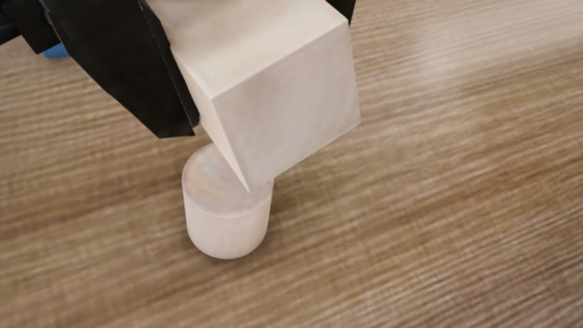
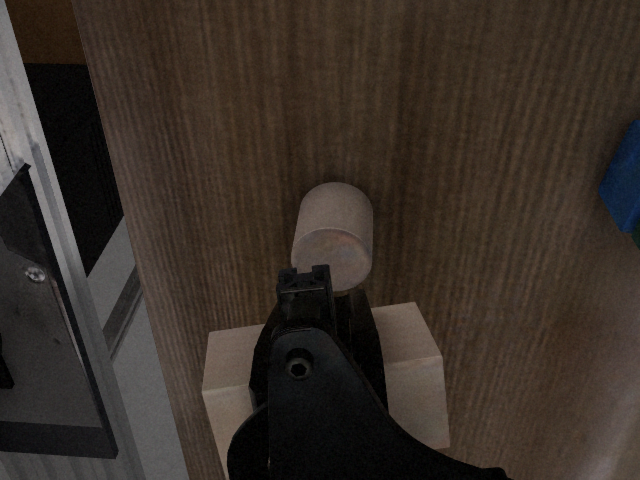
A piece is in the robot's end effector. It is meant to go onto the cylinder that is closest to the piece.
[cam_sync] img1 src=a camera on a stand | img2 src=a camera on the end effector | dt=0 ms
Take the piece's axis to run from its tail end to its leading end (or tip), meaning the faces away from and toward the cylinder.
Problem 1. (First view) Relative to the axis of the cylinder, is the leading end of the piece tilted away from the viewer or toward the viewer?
Toward
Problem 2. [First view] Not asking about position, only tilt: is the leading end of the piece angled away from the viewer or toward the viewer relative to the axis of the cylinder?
Toward
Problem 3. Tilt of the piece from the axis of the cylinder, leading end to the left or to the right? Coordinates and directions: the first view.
Right
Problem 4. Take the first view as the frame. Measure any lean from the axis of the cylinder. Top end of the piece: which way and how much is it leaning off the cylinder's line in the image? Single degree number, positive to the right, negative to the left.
-15.9°
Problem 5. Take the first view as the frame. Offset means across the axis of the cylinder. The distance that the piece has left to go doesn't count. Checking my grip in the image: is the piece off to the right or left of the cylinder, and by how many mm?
Right, 3 mm
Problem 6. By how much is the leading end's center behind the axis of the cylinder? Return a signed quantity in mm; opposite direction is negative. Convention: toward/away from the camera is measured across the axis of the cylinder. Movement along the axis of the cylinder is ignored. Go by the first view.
1
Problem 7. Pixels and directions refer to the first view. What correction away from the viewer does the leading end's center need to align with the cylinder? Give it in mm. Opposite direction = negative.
-1
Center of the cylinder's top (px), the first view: [228, 176]
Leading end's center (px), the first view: [243, 82]
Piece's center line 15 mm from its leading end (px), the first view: [227, 35]
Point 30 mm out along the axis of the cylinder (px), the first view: [229, 116]
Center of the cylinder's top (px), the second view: [331, 261]
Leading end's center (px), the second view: [320, 358]
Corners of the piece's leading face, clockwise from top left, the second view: [208, 331], [418, 300], [424, 383], [227, 412]
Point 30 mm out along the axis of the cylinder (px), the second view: [324, 320]
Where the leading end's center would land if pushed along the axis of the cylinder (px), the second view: [329, 268]
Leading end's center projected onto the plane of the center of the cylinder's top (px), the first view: [238, 174]
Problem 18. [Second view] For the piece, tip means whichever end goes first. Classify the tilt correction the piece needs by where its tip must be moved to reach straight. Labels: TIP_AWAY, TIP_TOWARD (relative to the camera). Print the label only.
TIP_TOWARD
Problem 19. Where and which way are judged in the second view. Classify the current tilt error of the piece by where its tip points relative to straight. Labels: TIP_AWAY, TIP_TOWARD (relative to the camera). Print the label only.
TIP_AWAY
